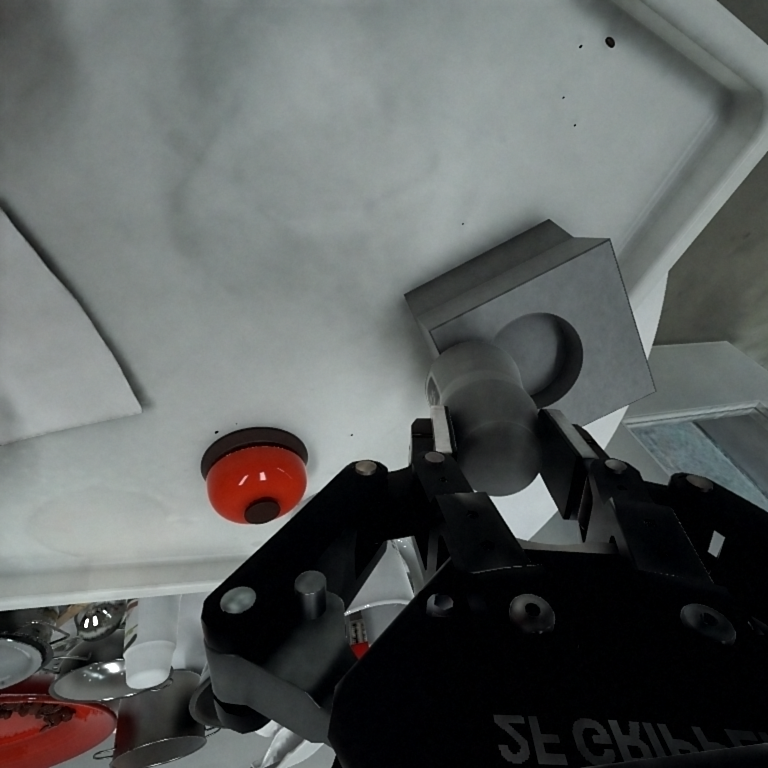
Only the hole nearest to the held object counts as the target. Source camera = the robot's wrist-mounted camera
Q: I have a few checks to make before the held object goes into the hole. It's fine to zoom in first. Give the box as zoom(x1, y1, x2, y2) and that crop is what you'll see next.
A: zoom(310, 230, 650, 570)
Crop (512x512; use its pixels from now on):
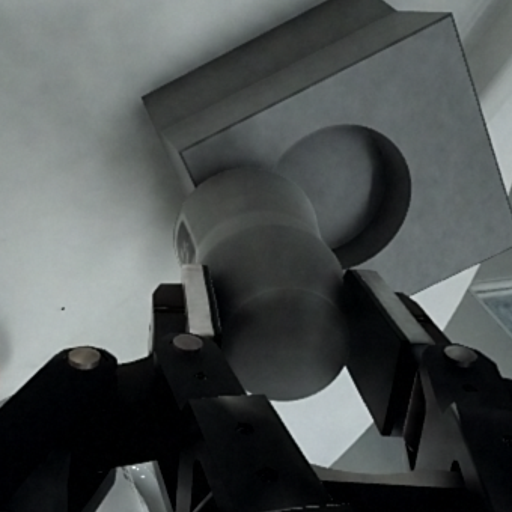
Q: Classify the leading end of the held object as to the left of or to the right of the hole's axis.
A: Left
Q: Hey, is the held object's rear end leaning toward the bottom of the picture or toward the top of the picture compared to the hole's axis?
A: Down
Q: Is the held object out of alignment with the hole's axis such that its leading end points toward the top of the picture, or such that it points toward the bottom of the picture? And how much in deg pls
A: Up, 2.1°
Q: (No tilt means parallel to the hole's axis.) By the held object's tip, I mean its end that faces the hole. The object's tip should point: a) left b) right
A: a
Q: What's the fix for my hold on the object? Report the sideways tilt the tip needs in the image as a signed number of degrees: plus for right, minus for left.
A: -7.5°
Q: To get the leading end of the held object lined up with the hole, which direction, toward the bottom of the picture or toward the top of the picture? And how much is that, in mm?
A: Up, 9.7 mm
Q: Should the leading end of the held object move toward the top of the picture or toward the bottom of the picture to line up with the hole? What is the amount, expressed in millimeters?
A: Up, 9.7 mm
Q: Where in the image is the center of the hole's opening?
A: (337, 200)
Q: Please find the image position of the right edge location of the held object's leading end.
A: (317, 238)
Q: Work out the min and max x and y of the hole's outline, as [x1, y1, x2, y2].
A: [262, 124, 411, 271]
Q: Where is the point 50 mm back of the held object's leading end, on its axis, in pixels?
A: (272, 310)
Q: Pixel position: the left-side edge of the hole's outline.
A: (262, 202)
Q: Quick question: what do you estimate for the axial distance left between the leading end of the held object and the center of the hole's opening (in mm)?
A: 4.7 mm
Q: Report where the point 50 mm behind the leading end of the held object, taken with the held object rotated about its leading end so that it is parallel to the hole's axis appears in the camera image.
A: (299, 303)
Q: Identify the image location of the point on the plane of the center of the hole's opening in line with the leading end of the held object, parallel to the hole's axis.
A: (241, 231)
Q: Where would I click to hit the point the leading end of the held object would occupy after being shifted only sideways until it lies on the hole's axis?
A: (343, 204)
